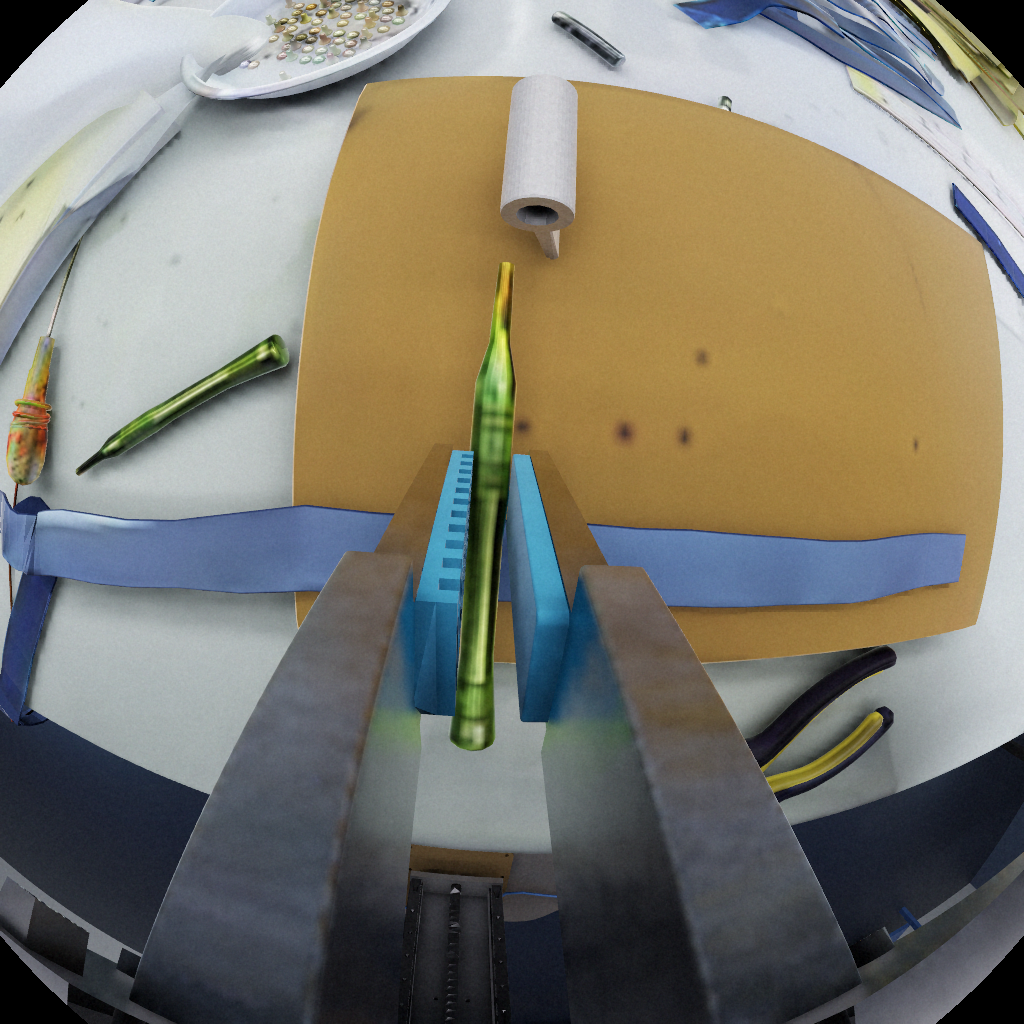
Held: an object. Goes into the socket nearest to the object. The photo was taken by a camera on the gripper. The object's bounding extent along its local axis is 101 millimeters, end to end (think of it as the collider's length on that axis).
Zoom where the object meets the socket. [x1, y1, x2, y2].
[360, 200, 640, 480]
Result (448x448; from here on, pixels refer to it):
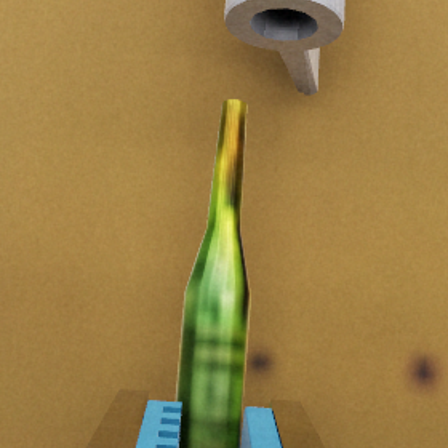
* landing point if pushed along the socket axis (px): (241, 20)
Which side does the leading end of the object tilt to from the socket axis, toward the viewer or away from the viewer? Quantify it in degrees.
away, 1 degree
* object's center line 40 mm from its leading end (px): (208, 417)
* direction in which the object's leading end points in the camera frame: [0.08, -0.99, -0.11]
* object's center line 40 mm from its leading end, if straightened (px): (212, 417)
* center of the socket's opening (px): (283, 25)
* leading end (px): (234, 104)
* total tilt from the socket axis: 1 degree
